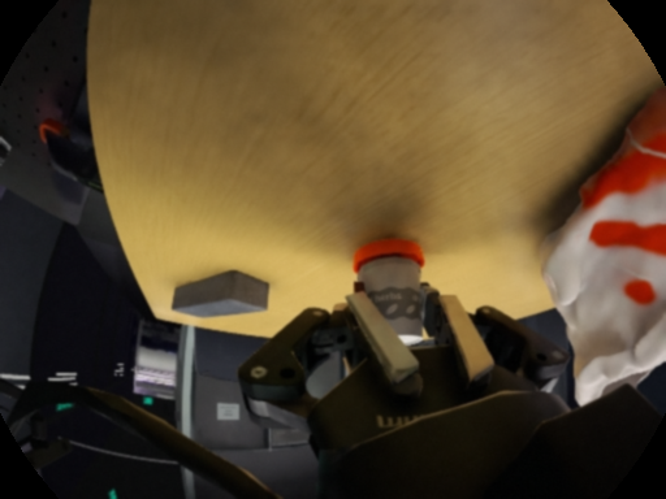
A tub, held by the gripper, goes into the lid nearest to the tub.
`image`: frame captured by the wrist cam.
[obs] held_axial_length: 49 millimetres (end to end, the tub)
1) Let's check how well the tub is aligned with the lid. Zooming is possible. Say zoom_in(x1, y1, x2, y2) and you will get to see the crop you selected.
zoom_in(320, 220, 460, 360)
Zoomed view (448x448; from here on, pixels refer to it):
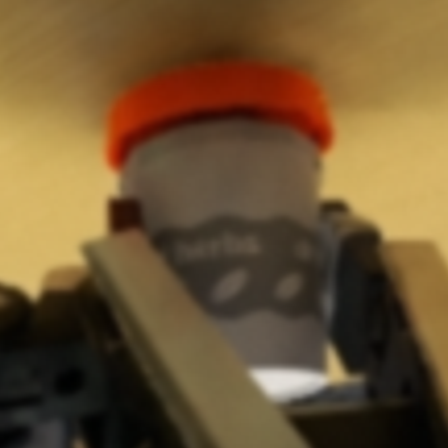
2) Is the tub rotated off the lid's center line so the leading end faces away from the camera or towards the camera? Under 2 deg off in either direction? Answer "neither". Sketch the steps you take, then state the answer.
If it were straight, the tub would be seen about 70° from end-on
It's seen about 63° from end-on
Its rear end leans 70 - 63 = 7° towards the camera, so its leading end points away from the camera
=> away
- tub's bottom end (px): [220, 171]
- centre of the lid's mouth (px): [220, 153]
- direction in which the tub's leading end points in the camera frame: [0.02, -0.84, 0.54]
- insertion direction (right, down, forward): [0.00, -0.90, 0.44]
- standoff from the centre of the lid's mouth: 4.3 mm
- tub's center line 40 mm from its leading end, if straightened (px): [234, 351]
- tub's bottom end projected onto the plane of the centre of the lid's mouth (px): [219, 153]
